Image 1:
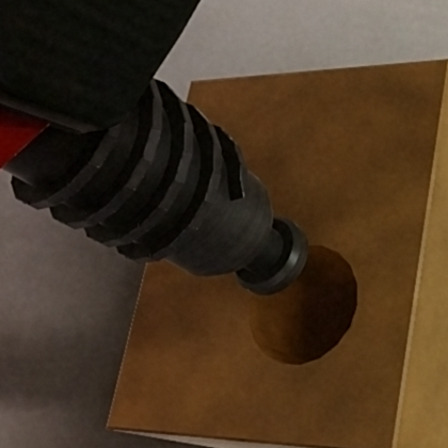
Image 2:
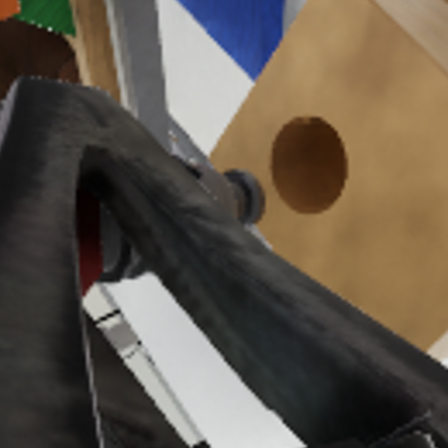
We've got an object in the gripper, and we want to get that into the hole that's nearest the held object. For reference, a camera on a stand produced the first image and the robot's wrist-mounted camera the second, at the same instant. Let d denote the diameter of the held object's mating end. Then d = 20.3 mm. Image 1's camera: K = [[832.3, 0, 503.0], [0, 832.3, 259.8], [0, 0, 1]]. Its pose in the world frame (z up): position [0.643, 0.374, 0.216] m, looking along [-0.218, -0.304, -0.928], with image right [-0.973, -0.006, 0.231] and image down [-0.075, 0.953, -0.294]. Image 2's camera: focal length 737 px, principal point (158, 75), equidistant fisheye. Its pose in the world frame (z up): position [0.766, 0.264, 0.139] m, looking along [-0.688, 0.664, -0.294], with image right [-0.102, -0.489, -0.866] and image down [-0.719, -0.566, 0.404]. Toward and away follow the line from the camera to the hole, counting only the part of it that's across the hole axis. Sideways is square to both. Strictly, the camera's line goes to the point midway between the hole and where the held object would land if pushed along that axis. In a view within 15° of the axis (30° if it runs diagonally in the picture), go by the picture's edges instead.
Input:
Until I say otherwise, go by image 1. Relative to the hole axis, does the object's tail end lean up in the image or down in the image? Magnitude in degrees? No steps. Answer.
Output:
3° up
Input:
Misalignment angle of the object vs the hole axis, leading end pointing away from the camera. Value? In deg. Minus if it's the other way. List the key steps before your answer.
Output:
If it were straight, the object would be seen about 39° from end-on
It's seen about 45° from end-on
Its tail end leans 45 - 39 = 6° farther from the camera, so its leading end points closer to the camera
Answer: -6
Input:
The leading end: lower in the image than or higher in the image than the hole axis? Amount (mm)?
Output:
4.3 mm higher
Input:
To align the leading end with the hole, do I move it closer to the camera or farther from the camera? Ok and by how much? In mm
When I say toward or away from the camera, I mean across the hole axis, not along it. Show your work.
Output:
Image 1: leading end at (277, 260), hole at (302, 303)
Image 2: leading end at (242, 199), hole at (307, 165)
Let g be the gap along the axis, d the offset away from image 1's camera, and s the offset downward in image 1
s ≈ -4.3 mm
In image 1 it looks 6.2 mm out along the axis: 0.59 g + 0.81 d + 0.02 s = 6.2
In image 2 it looks 13.1 mm out along the axis: 0.64 g - 0.73 d + 0.25 s = 13.1
Solving: g = 16.9 mm, d = -4.6 mm
Answer: 4.6 mm farther
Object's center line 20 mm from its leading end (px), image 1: (184, 199)
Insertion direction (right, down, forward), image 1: [0.32, 0.31, 0.89]
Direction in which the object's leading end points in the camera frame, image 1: [0.37, 0.40, 0.84]
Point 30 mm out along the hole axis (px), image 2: (201, 174)
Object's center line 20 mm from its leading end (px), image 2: (173, 210)
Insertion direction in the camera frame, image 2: [0.78, 0.03, 0.63]
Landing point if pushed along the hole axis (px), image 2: (298, 191)
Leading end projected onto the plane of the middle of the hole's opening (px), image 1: (334, 291)
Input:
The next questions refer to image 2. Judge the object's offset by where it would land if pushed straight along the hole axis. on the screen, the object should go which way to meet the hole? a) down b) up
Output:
b
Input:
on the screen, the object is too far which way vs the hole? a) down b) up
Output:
a
